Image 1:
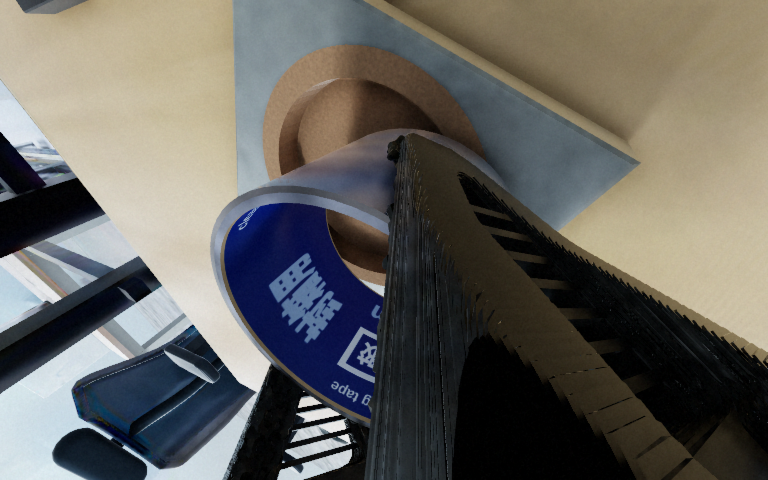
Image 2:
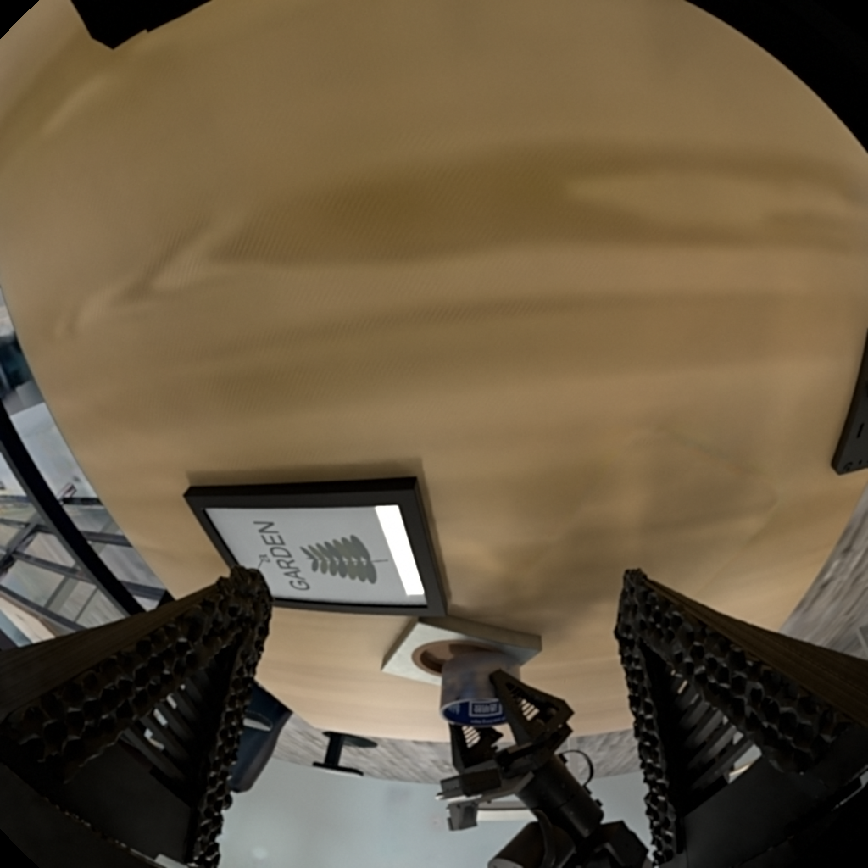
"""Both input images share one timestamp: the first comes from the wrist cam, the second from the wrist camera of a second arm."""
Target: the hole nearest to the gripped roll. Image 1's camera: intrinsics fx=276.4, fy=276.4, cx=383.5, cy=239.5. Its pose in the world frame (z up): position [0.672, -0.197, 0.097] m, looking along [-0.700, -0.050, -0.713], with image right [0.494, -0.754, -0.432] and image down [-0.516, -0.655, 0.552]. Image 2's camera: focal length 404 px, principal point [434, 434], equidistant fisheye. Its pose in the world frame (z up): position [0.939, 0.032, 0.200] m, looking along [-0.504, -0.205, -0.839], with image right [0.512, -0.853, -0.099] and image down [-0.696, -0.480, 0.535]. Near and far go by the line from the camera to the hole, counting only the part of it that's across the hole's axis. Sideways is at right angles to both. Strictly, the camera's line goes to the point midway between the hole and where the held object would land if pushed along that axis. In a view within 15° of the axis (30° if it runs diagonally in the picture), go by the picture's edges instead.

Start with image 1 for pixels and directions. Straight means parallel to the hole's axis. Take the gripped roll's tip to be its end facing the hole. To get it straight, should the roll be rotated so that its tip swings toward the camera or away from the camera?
Toward the camera

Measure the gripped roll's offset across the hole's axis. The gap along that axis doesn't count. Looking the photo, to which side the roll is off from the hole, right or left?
Right

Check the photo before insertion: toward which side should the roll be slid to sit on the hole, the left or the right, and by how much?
The left, 26 mm
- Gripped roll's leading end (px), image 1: [407, 238]
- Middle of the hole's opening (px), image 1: [360, 195]
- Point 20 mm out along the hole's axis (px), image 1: [333, 219]
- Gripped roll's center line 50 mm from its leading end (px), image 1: [343, 331]
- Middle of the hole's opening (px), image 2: [459, 661]
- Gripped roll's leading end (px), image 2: [481, 670]
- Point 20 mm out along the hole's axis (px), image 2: [458, 678]
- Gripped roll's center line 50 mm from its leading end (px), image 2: [481, 711]
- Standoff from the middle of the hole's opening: 4 mm
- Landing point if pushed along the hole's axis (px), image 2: [481, 667]
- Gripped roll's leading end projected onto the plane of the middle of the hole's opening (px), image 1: [411, 232]
